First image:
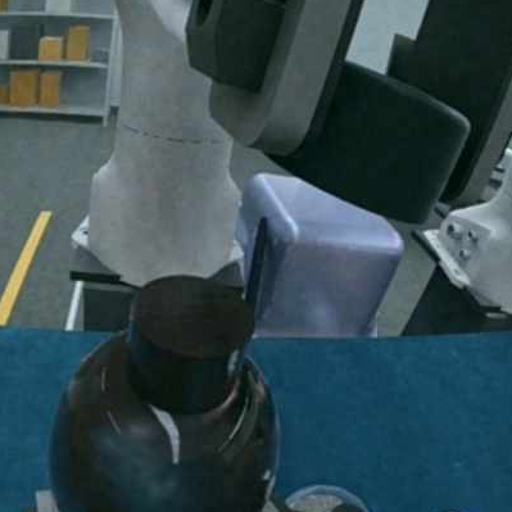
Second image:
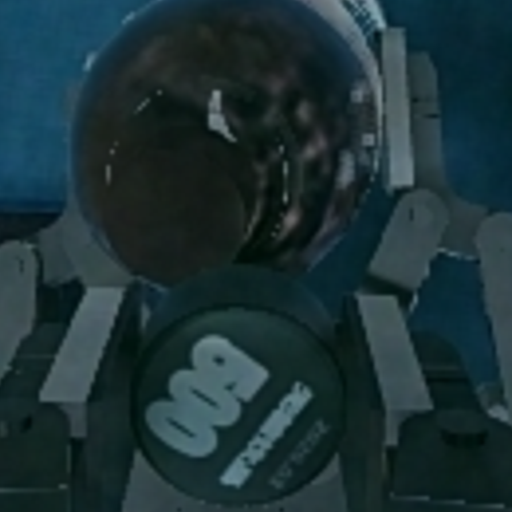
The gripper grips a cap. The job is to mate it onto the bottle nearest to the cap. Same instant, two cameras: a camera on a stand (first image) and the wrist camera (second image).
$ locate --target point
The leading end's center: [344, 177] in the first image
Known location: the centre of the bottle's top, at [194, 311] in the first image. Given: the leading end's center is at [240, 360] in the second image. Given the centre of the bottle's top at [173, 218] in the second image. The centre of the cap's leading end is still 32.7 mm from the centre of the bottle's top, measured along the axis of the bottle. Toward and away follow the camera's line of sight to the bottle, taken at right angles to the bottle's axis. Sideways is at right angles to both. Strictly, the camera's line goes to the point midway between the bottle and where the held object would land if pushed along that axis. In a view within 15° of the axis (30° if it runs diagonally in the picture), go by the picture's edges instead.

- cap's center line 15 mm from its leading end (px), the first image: [381, 84]
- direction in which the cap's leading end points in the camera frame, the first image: [-0.26, 0.83, 0.50]
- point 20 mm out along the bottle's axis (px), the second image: [147, 258]
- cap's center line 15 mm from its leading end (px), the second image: [238, 409]
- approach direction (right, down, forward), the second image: [0.14, -0.24, 0.96]
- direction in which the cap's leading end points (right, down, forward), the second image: [0.02, -0.25, 0.97]
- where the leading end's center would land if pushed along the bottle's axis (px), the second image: [267, 279]
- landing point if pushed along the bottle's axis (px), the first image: [286, 340]

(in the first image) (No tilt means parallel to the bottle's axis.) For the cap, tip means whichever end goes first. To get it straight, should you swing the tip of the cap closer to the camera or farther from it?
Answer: farther

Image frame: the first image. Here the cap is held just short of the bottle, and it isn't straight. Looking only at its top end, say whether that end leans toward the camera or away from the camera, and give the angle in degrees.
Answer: Away from the camera, 3°

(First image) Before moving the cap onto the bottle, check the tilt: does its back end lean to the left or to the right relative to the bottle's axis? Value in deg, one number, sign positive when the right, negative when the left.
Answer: 6

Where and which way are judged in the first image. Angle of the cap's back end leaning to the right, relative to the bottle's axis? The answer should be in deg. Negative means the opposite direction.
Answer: 6

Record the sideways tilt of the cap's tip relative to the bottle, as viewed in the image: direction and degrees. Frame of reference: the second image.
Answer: Left, 6°

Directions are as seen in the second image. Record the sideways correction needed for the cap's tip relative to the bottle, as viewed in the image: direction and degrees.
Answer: Right, 6°
